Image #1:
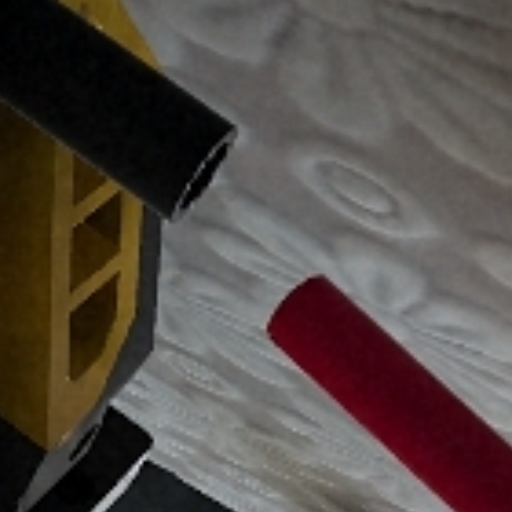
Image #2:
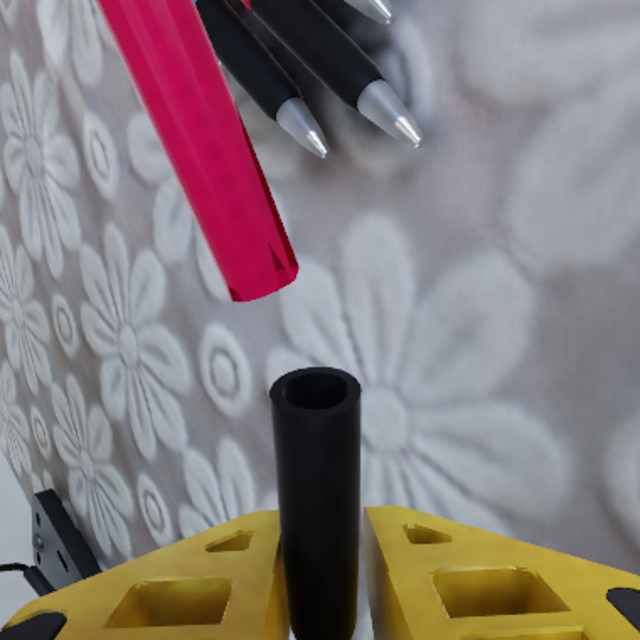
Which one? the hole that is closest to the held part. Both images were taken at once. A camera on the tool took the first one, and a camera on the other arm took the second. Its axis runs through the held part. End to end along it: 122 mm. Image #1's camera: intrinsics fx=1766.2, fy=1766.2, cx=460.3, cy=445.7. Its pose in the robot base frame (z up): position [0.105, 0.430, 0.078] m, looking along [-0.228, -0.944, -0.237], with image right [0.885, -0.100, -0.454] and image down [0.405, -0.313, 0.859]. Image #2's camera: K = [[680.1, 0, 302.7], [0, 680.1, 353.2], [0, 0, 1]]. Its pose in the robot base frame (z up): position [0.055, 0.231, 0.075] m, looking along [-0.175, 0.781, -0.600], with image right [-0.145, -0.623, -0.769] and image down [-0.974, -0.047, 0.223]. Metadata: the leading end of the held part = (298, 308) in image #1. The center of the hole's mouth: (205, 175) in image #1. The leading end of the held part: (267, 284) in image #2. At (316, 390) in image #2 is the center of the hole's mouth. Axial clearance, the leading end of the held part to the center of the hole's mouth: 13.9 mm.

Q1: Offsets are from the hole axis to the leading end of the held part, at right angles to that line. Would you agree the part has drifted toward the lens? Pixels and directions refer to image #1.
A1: Yes
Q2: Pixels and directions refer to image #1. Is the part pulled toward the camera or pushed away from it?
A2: pulled
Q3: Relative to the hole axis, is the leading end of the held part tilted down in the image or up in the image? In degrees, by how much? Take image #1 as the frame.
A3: up, 6.1 deg
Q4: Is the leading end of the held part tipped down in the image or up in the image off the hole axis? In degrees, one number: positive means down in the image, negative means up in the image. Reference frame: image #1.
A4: -6.1
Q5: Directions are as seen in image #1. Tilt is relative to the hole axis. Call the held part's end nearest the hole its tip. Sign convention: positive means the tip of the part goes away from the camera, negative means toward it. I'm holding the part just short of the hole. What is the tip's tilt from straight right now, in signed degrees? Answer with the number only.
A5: 19.1
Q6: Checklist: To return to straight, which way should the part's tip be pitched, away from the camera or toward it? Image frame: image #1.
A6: The tip should be pitched 19.1° toward the camera.
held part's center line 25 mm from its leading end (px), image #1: (496, 490)
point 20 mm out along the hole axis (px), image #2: (311, 213)
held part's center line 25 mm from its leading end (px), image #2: (153, 17)
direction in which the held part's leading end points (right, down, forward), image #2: [0.36, 0.86, 0.35]
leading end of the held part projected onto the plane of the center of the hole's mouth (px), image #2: (275, 405)
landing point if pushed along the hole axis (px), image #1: (171, 217)
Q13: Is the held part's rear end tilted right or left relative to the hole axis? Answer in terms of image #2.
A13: left
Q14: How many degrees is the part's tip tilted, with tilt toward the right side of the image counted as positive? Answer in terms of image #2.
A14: 19.0°
